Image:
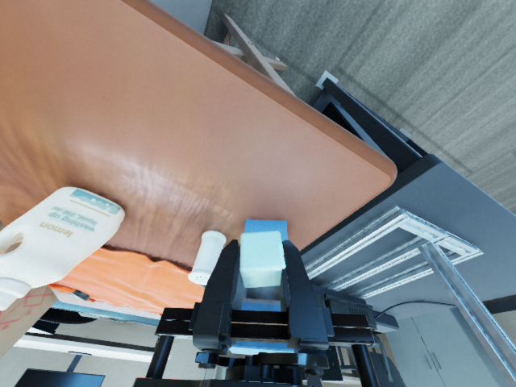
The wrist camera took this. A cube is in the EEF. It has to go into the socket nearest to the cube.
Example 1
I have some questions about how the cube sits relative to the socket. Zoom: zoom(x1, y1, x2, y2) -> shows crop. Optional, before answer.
zoom(210, 220, 320, 330)
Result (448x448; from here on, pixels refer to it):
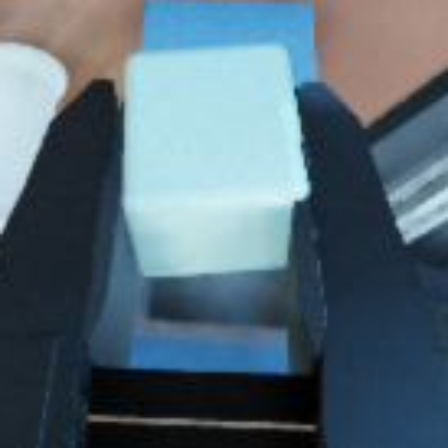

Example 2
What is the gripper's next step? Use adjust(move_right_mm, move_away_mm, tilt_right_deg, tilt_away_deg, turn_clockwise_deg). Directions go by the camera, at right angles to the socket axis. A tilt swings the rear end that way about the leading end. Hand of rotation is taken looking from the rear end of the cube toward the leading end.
adjust(0.6, 4.5, 1, 1, 7)

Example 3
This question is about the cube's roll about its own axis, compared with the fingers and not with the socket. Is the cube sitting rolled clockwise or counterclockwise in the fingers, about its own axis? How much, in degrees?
Counterclockwise, 5.4 degrees

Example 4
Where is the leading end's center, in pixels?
[215, 195]

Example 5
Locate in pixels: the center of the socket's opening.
[219, 243]

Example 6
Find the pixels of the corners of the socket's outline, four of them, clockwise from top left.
[155, 169], [291, 176], [295, 329], [138, 319]

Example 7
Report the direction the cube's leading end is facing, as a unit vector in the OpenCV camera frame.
[0.04, 0.73, 0.68]

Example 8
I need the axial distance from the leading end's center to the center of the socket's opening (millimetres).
30 mm

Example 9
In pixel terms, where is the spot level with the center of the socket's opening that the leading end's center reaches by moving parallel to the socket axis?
[217, 267]

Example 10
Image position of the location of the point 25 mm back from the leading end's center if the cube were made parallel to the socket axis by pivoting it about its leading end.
[213, 112]
